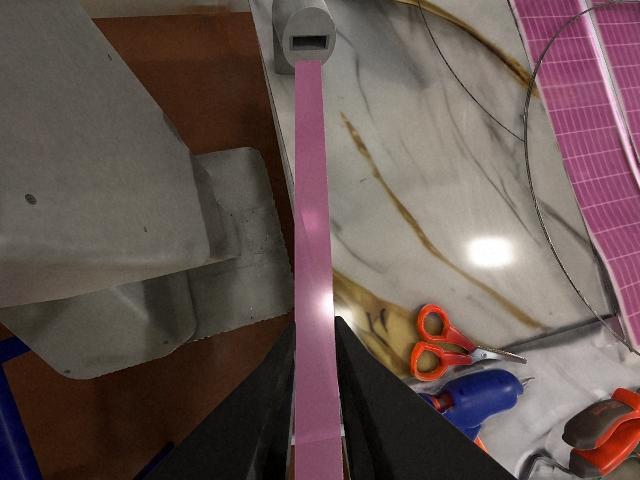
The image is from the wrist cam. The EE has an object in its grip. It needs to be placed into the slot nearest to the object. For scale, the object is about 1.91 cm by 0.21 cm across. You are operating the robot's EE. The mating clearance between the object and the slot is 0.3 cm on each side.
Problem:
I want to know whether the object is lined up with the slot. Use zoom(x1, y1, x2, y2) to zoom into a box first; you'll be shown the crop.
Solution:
zoom(220, 0, 360, 140)
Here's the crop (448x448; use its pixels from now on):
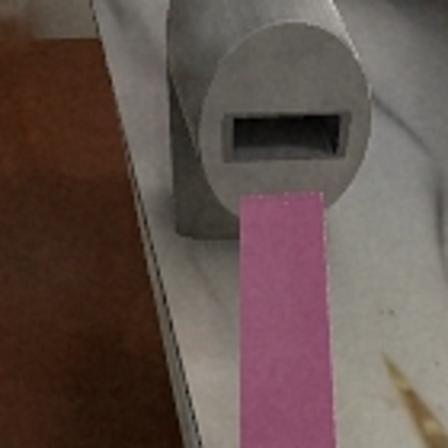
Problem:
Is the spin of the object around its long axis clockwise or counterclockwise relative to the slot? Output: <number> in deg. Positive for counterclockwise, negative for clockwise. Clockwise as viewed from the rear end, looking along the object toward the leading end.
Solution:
8.3
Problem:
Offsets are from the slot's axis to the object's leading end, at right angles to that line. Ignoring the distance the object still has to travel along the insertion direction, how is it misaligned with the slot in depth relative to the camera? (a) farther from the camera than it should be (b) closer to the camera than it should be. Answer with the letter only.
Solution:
a
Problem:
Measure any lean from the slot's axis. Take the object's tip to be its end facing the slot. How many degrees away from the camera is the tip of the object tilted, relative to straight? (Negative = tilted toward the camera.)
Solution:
5.5°
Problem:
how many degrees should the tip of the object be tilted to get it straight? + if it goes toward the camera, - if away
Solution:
+5.5°
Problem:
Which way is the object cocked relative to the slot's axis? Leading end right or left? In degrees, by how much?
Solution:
12.2° right
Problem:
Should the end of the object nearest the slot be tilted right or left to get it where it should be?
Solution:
left
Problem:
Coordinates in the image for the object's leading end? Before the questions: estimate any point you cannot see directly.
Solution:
(281,197)
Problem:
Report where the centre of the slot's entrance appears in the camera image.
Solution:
(286,136)
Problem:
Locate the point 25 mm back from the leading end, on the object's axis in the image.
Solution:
(283,274)
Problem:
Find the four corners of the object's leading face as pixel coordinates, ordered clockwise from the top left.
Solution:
(239,194), (322,190), (322,200), (240,204)
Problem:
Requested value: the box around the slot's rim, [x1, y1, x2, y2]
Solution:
[232, 114, 341, 159]
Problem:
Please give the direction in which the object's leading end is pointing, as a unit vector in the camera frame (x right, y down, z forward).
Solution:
[-0.04, -0.94, 0.34]
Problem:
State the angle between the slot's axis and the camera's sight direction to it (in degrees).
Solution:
32.7
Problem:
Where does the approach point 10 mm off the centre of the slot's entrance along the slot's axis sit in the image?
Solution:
(297,165)
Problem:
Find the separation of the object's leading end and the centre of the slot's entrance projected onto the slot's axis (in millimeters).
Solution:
8.9
